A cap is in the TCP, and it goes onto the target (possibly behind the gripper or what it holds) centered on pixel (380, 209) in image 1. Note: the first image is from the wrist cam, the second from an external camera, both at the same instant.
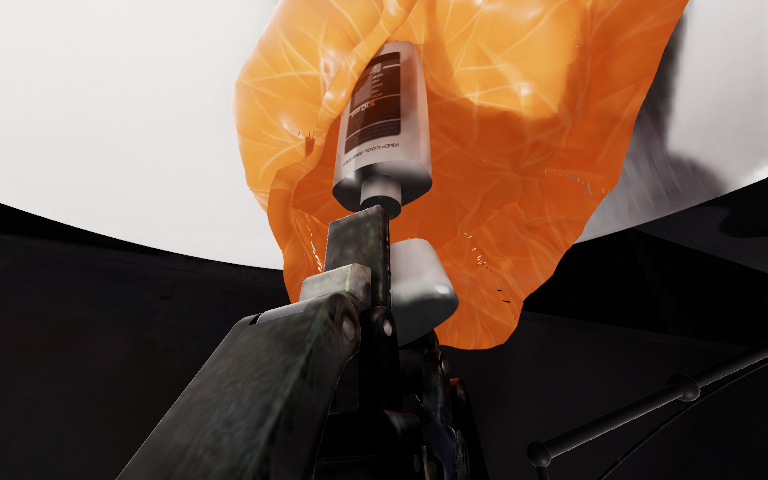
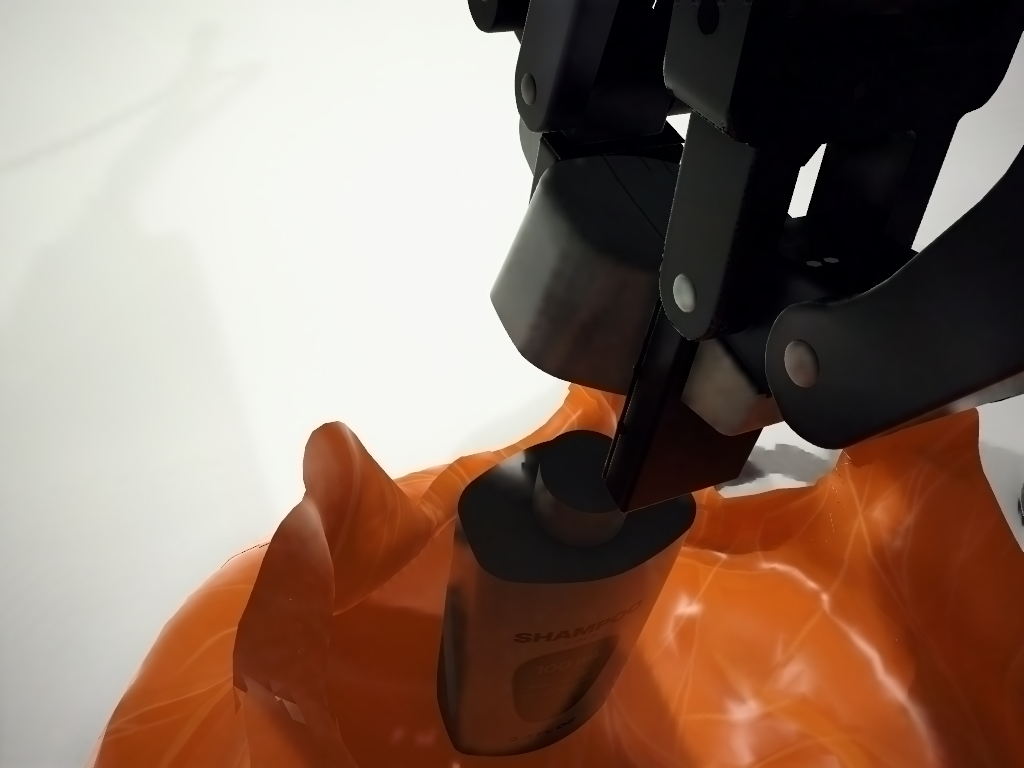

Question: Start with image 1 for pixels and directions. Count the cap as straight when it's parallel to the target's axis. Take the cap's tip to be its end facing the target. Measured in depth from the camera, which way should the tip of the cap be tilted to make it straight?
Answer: Toward the camera

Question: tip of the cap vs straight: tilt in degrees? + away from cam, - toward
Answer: +11°

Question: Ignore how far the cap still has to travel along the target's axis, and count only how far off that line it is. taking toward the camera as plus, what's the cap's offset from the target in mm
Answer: +2.4 mm

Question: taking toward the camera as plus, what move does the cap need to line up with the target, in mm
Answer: -2.4 mm

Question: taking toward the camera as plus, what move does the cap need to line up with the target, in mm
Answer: -2.4 mm

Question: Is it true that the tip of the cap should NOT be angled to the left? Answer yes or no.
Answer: yes

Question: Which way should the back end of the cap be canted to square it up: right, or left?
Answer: It should be canted left.

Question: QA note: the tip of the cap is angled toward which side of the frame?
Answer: Left
